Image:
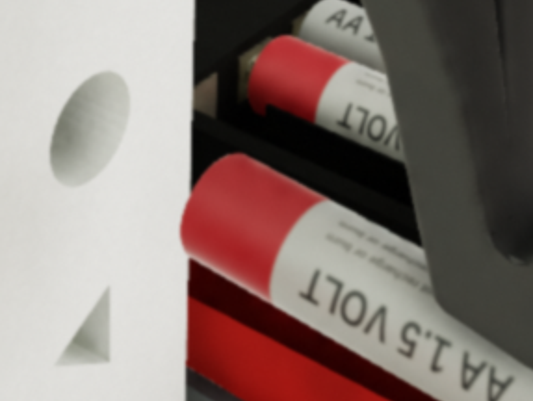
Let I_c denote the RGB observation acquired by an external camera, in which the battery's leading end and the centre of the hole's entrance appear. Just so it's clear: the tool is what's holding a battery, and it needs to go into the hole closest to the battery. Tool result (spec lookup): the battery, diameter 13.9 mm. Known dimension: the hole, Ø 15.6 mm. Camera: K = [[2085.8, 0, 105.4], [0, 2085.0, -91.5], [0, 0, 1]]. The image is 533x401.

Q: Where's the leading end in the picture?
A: (205, 199)

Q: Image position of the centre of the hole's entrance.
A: (90, 129)

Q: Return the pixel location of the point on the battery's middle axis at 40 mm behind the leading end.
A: (488, 355)

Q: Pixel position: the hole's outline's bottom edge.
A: (64, 185)

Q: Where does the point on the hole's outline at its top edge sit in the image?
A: (117, 73)

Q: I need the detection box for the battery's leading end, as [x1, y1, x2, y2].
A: [170, 149, 238, 248]

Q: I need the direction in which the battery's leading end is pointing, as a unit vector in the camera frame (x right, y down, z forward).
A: [-0.76, -0.36, 0.55]

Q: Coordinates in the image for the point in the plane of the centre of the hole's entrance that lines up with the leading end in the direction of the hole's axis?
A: (82, 140)

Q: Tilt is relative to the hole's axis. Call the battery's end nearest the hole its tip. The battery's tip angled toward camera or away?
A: toward

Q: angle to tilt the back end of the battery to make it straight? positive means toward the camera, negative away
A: +2.0°

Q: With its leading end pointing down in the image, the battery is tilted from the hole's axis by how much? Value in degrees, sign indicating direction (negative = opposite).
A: -3.2

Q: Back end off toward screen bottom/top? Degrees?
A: Toward screen bottom, 3.2°
